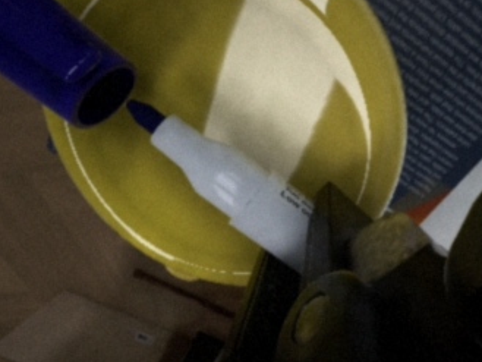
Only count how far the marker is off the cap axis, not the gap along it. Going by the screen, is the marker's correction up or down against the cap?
The correction is down on the screen.
